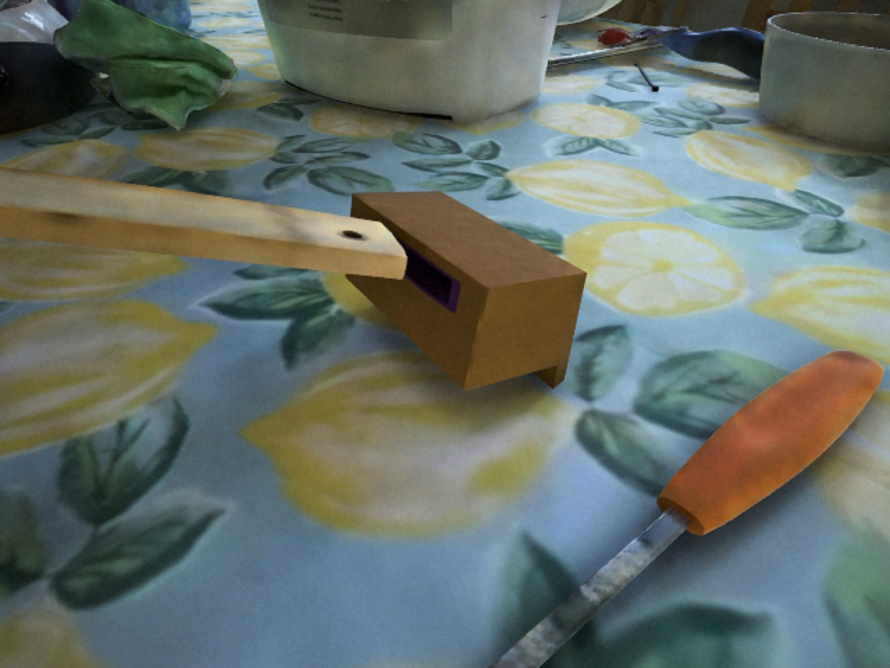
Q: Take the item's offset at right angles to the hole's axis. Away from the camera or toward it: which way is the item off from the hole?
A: away
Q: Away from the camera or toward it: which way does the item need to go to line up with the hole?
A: toward
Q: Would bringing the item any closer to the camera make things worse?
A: No
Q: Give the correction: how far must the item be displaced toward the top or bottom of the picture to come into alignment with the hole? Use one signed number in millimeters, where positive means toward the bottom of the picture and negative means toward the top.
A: +6.3 mm
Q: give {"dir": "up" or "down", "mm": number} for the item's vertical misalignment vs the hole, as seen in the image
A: {"dir": "up", "mm": 6.3}
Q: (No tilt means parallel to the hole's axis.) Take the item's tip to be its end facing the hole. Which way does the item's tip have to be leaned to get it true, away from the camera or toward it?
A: Away
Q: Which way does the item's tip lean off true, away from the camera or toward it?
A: Toward
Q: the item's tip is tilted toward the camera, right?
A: yes
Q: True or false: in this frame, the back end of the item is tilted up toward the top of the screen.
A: True
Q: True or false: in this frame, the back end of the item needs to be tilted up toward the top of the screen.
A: False
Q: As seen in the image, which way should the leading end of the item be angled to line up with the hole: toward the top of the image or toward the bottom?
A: top
